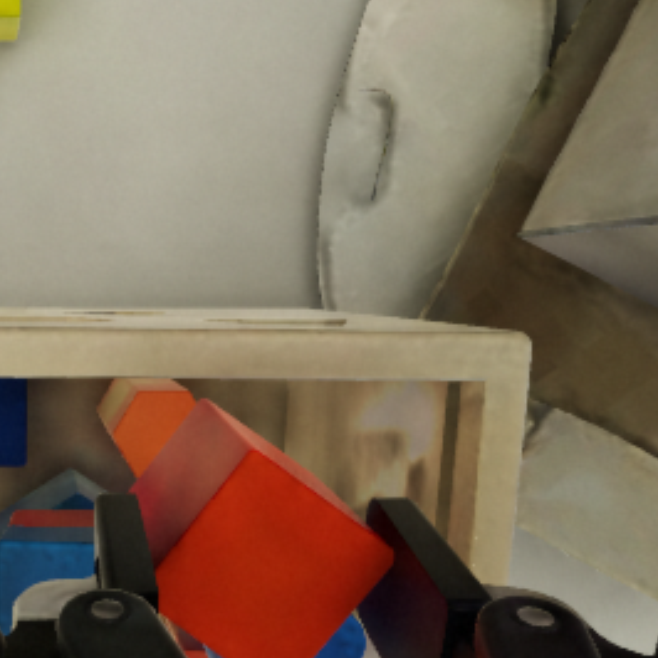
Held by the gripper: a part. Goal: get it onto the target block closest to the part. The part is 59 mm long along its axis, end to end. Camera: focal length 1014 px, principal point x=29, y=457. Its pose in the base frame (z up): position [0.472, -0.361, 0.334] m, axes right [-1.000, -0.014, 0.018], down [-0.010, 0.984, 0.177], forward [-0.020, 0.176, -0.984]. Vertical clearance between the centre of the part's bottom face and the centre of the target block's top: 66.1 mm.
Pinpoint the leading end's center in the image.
x=214, y=490
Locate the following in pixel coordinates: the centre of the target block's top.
x=163, y=435
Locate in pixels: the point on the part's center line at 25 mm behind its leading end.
x=234, y=519
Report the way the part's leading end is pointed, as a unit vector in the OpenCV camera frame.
[0.03, -0.19, 0.98]
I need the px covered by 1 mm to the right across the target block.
3.7
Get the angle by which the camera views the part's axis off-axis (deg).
15
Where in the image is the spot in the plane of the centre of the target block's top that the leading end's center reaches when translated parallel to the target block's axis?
x=166, y=439
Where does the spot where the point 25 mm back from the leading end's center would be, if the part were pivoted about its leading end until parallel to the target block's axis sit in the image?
x=241, y=518
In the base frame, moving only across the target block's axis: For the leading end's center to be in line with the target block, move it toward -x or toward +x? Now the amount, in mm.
0.9 mm +x
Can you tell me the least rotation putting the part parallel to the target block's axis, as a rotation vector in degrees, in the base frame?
[1, -3, 0]
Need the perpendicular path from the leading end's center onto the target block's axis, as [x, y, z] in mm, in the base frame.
[0.9, -1.2, 0.0]
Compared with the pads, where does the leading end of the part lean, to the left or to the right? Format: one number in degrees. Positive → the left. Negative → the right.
0
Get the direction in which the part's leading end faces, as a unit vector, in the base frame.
[-0.05, -0.01, -1.00]
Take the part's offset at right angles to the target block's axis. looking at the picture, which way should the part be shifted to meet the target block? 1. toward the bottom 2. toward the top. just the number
2
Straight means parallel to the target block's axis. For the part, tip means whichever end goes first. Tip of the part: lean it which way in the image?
Left
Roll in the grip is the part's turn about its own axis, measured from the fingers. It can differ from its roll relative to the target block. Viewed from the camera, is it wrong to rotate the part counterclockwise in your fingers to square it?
No
